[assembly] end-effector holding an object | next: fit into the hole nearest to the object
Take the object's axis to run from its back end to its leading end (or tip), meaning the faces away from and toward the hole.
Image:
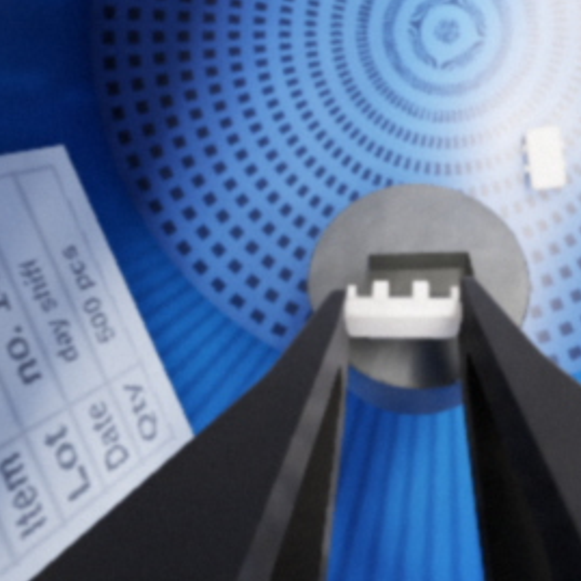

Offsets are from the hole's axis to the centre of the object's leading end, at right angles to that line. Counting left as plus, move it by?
-3.0 mm
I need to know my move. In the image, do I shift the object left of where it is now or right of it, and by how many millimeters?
Right of it, 3.0 mm
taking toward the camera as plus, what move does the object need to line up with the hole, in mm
-18.3 mm
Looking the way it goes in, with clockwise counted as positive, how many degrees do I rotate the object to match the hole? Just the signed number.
-3.1
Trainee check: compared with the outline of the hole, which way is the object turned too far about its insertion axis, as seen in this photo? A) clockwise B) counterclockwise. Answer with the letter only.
A
